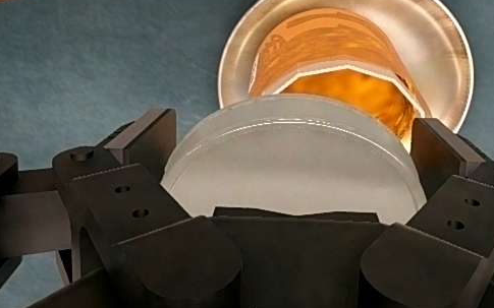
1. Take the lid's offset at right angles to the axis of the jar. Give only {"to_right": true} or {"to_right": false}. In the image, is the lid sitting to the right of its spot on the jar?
{"to_right": false}
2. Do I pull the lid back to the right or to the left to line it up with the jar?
right
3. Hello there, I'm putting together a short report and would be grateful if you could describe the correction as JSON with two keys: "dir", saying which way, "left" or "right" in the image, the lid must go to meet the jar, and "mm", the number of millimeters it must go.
{"dir": "right", "mm": 19.3}
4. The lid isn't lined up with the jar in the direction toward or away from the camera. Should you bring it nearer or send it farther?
Farther
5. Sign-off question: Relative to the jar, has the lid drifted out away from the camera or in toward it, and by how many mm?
In toward the camera, 8.6 mm
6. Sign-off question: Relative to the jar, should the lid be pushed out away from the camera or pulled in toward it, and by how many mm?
Out away from the camera, 8.6 mm
